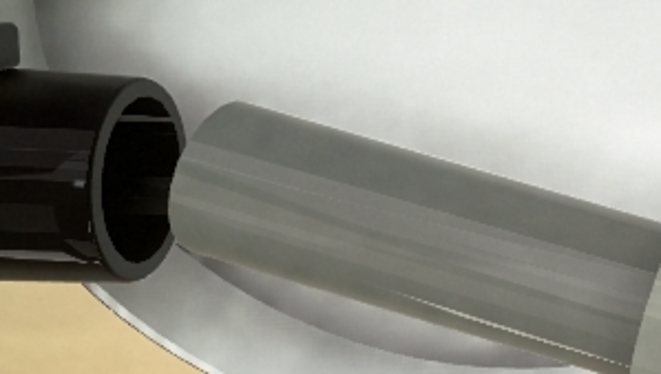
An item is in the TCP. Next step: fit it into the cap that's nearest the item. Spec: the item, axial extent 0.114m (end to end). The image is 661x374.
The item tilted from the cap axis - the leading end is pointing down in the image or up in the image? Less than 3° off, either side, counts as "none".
up

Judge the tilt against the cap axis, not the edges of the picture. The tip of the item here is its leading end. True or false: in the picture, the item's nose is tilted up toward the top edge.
True
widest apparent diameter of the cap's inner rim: 168 px
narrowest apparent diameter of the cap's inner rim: 79 px

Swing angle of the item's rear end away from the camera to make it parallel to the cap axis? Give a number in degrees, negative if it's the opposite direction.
9
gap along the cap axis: 7.1 mm
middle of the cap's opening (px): [143, 179]
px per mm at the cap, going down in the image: 16.2
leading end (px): [221, 176]
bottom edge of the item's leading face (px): [198, 252]

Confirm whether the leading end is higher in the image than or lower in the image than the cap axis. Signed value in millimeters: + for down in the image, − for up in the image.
-0.3
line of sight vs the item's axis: 61°

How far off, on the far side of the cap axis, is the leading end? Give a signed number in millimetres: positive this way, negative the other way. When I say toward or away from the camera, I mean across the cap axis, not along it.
-6.5
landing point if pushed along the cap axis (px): [89, 171]
